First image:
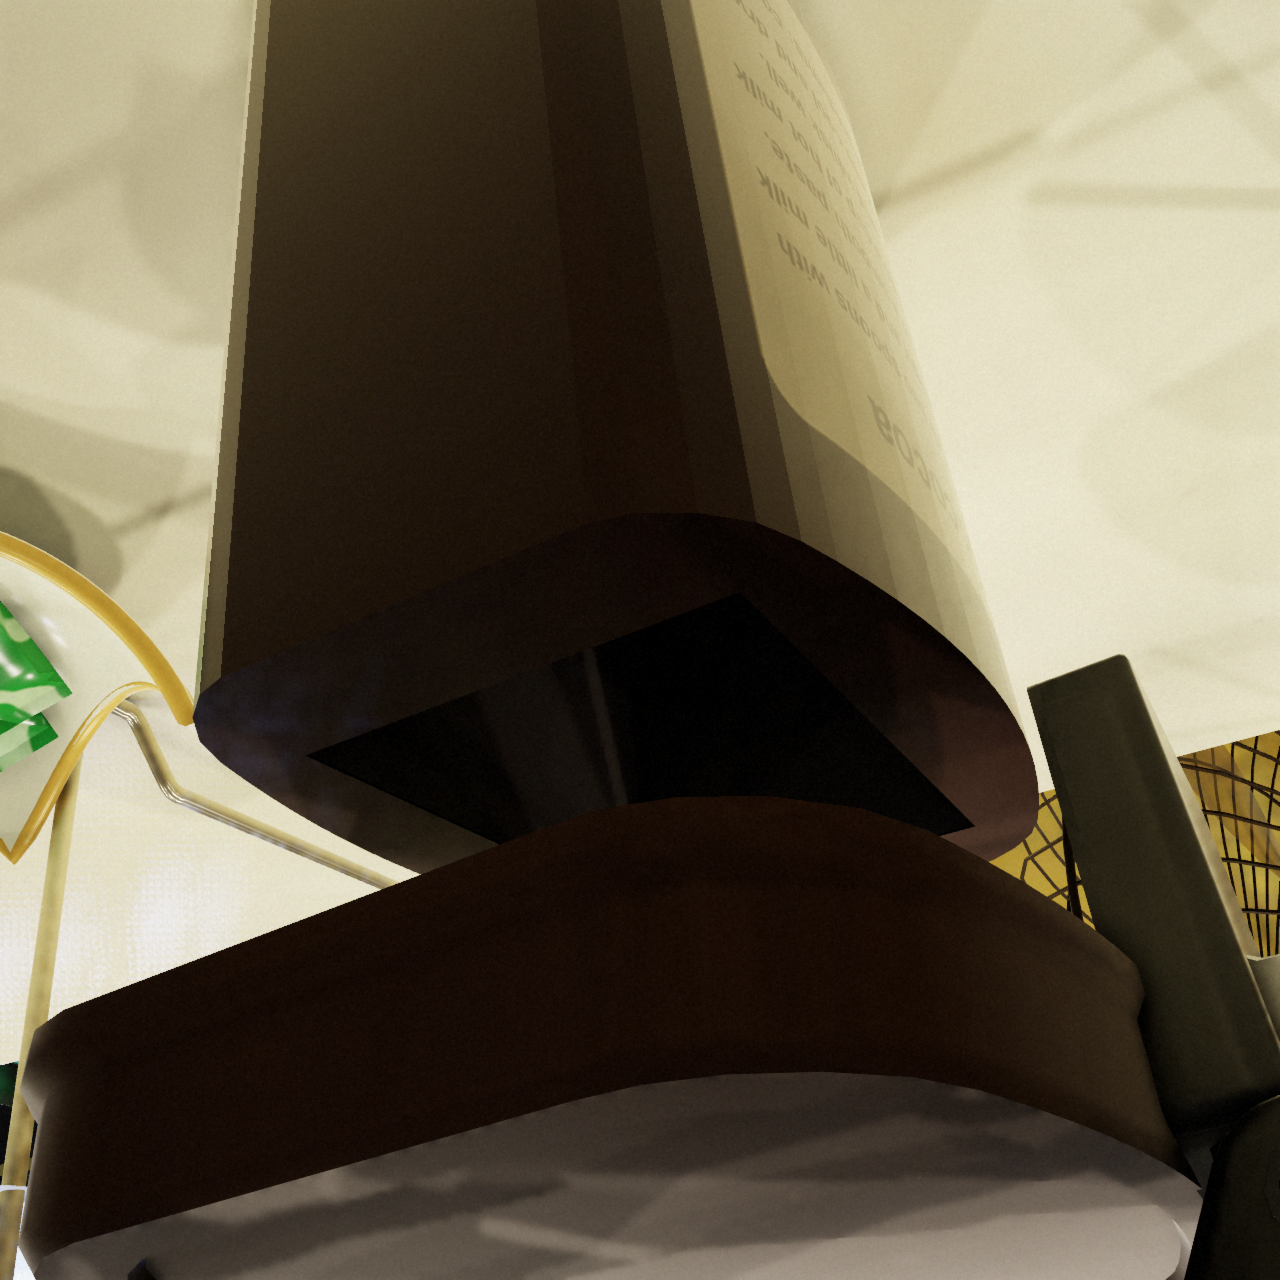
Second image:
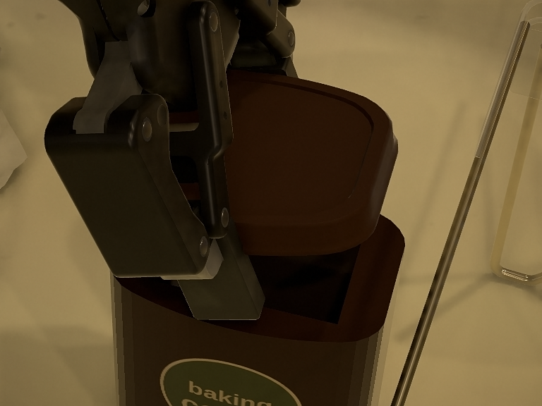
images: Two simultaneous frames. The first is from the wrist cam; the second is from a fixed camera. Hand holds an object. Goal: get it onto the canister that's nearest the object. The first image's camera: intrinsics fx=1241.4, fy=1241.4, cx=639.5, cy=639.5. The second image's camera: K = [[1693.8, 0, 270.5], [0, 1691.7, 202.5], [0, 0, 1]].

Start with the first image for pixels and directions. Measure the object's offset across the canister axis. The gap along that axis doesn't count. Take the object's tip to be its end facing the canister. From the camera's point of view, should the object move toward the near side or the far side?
Toward the far side.
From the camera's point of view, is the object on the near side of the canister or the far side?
The near side.
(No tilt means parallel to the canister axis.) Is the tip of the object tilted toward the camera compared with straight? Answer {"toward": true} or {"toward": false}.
{"toward": false}
